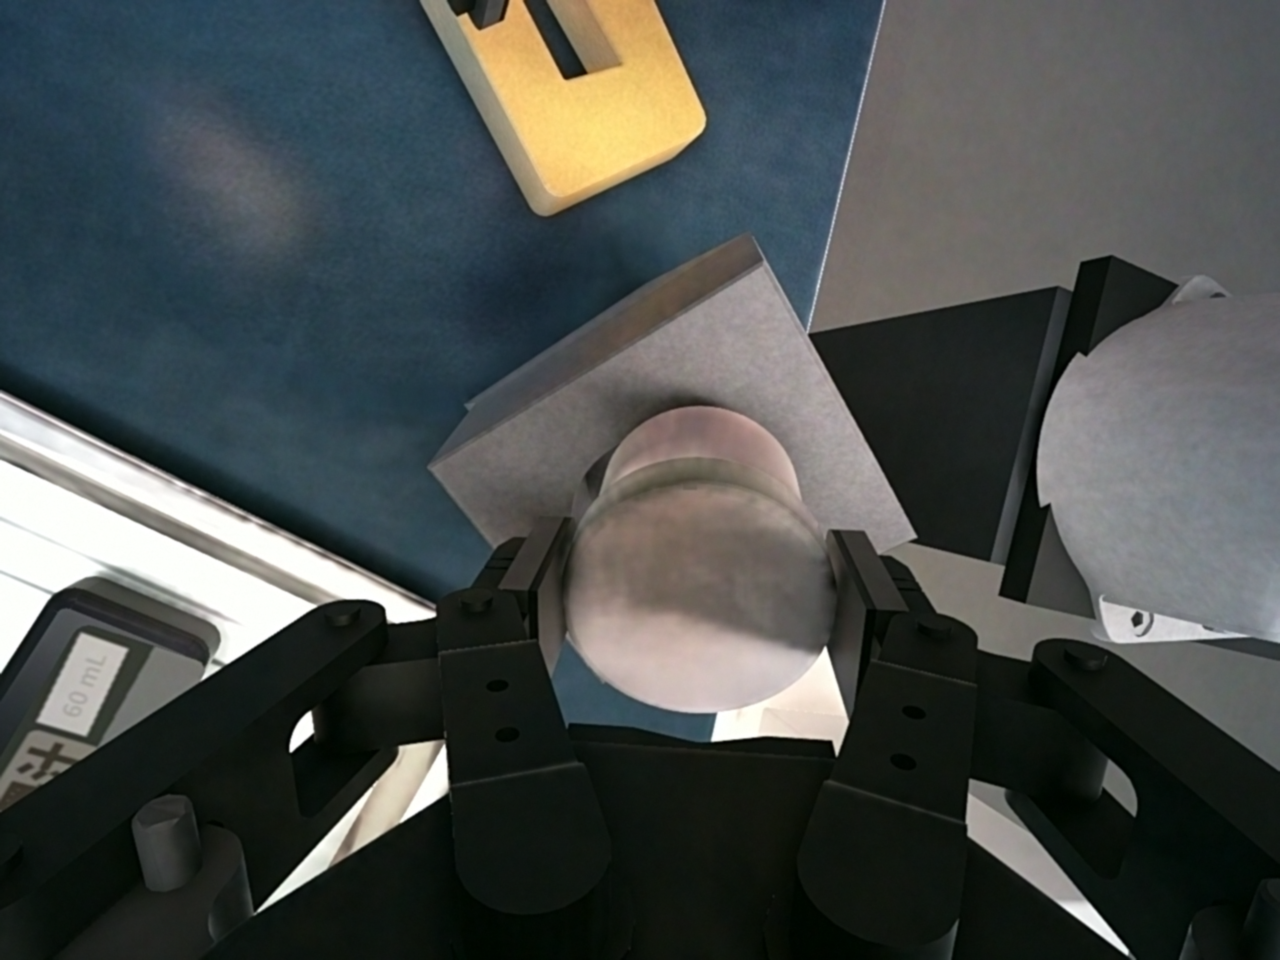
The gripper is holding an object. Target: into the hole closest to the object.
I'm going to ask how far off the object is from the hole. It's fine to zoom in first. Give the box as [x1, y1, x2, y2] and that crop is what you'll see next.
[540, 200, 1030, 690]
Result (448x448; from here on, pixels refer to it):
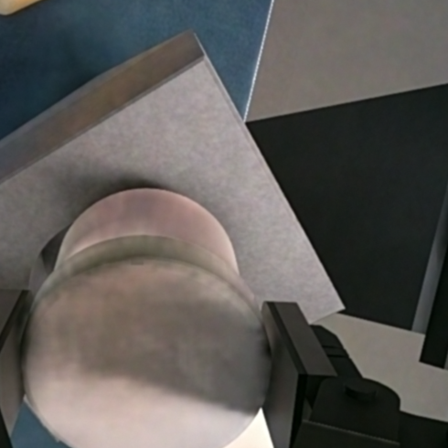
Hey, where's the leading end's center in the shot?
(145, 268)
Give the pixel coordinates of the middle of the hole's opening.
(118, 296)
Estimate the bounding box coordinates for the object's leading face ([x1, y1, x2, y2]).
[60, 187, 232, 340]
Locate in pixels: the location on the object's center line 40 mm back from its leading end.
(143, 349)
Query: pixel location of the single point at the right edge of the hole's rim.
(210, 299)
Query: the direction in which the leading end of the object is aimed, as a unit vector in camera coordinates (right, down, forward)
[0.08, -0.43, 0.90]
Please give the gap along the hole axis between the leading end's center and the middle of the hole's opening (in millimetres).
9.1 mm
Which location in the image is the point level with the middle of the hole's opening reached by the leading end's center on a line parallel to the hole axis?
(145, 253)
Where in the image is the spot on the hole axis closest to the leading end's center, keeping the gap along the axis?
(117, 312)
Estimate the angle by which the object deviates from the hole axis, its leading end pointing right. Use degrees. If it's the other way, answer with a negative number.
1.0
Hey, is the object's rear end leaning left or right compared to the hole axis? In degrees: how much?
left, 1.0 degrees
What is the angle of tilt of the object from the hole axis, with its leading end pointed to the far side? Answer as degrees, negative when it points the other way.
0.1
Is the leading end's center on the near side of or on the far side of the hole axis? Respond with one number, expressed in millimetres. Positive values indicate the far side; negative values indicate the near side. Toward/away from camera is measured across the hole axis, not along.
-14.1
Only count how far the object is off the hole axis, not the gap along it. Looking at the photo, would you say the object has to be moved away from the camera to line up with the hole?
Yes
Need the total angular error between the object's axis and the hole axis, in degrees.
1.0 degrees
